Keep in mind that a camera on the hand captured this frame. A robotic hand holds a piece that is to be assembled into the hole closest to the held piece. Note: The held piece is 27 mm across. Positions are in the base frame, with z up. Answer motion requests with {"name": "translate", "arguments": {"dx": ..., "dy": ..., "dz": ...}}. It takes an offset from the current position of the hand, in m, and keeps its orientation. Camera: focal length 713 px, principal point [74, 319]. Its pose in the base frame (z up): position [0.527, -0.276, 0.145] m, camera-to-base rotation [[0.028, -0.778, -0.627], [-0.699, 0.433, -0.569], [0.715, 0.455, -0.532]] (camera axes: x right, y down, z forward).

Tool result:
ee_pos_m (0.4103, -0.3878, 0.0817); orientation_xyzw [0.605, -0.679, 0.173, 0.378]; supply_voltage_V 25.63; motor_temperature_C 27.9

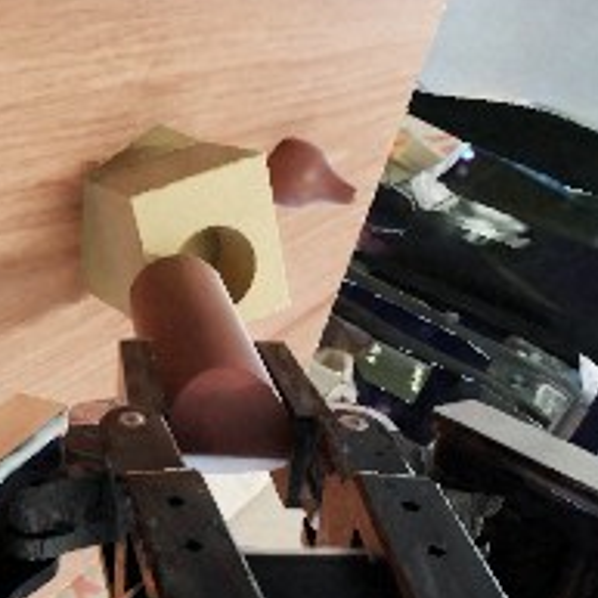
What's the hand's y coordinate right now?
-0.3878

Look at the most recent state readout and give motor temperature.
27.9 C
